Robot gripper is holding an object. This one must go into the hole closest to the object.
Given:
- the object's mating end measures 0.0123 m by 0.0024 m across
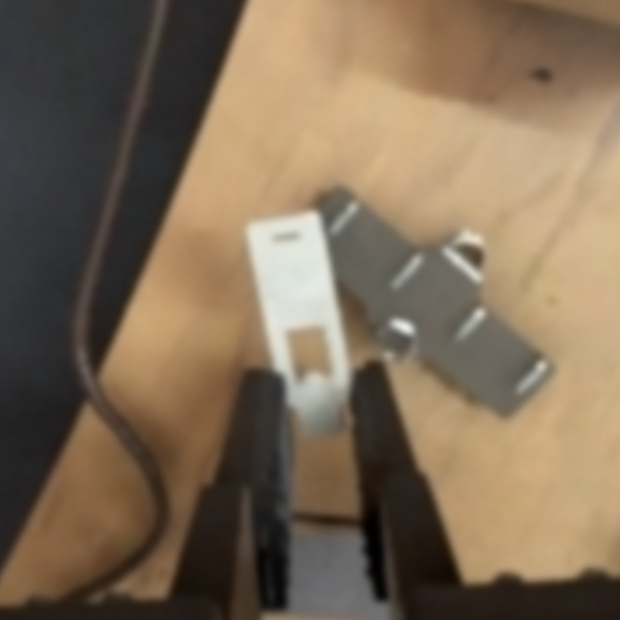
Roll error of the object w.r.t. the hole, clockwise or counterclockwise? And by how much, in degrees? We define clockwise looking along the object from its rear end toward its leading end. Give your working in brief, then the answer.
Across its leading end, its midline runs from (302, 434) to (346, 431)
Matched to the hole, that would run from (302, 436) to (346, 430)
So it's rolled about 7° clockwise
Answer: 7° clockwise

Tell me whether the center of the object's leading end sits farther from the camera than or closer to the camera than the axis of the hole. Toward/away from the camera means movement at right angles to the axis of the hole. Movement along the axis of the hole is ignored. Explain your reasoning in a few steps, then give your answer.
Leading end at (324, 433), hole at (322, 519)
Gap along the axis ≈ 12.7 mm
Pushed straight in, it lands at (320, 500)
Its miss has a component of 18.6 px farther from the camera
Scale that way ≈ 3.41 px/mm
Offset = 18.6 / 3.41 = 5.5 mm
Answer: Farther

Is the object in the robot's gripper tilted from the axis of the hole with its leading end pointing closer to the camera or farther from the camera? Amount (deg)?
2° farther

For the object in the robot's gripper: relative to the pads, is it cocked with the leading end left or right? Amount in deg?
6° right

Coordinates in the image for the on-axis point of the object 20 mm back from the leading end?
(303, 325)

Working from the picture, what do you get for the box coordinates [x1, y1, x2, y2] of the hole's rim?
[284, 510, 361, 528]

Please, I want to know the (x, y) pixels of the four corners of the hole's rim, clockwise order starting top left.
(285, 510), (361, 517), (361, 528), (284, 521)

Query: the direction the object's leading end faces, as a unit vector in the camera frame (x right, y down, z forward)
[0.19, 0.97, 0.15]

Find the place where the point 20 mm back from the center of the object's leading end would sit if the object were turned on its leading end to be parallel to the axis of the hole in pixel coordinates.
(330, 323)

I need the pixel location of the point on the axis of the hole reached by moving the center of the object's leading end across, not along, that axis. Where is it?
(327, 449)
